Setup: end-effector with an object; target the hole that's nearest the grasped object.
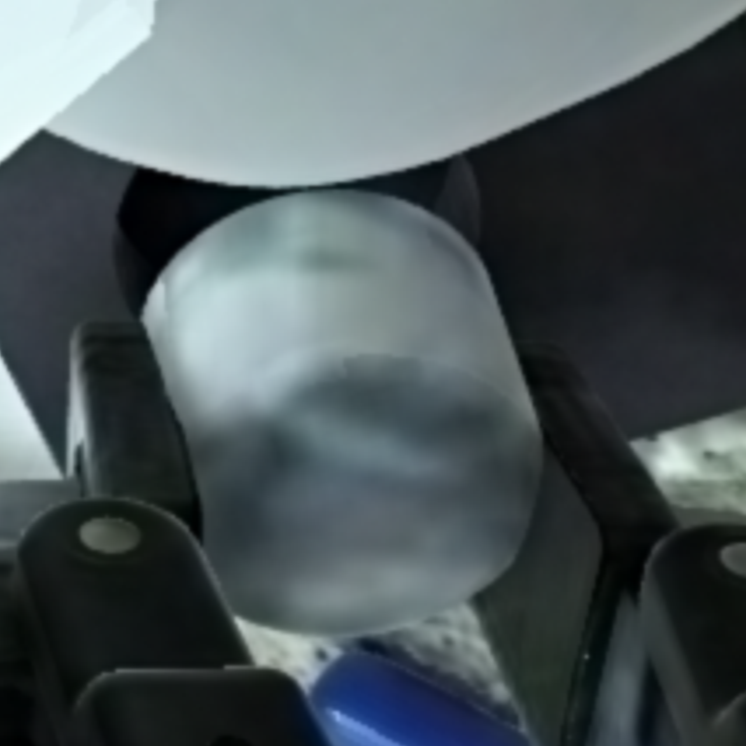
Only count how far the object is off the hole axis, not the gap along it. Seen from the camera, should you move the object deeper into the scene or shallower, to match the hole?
Shallower
